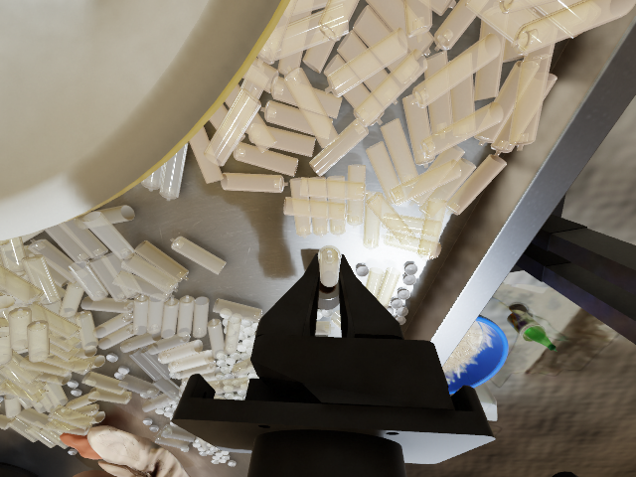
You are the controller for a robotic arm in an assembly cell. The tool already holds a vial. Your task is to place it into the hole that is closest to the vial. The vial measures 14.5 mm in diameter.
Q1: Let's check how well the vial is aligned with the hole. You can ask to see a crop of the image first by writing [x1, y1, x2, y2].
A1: [270, 200, 400, 330]
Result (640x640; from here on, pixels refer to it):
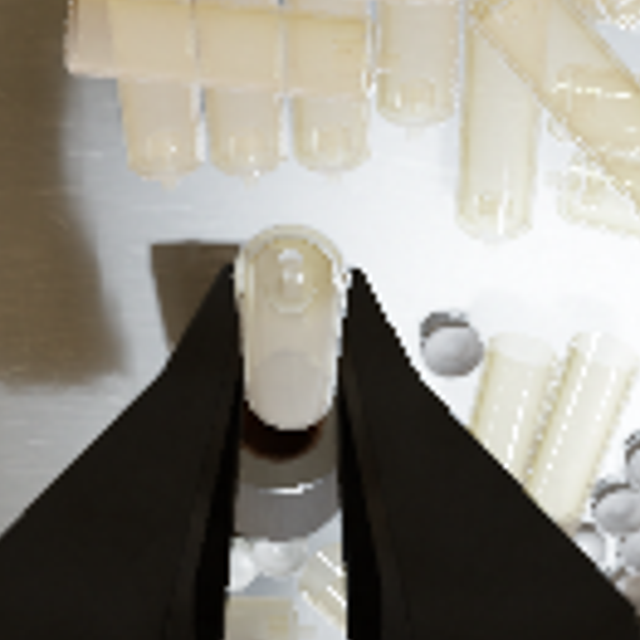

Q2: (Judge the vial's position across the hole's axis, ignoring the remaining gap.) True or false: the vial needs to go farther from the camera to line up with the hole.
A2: True

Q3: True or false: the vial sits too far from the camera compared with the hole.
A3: False

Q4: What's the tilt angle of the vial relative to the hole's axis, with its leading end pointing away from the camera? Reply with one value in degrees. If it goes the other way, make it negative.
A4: 15.5

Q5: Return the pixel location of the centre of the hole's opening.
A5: (277, 420)

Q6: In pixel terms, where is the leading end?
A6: (289, 386)

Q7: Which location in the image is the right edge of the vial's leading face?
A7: (334, 387)

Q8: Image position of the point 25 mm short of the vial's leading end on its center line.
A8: (290, 335)

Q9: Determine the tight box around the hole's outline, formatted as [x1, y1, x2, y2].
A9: [236, 384, 319, 457]

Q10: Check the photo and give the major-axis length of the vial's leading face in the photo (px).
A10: 89 px

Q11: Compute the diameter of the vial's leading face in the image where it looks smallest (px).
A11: 85 px

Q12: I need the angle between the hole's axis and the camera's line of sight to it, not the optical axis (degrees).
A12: 30.4 degrees

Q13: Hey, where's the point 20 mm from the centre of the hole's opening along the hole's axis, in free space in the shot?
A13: (279, 359)

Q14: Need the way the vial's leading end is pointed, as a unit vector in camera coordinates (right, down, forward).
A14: [0.04, 0.44, 0.90]

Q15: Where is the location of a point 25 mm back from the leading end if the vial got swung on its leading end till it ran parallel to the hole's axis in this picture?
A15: (293, 294)

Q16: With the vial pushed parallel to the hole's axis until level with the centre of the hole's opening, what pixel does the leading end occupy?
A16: (287, 453)

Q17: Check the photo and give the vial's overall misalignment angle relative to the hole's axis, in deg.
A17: 15.5 degrees

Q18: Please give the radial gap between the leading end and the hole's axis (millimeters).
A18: 7 mm
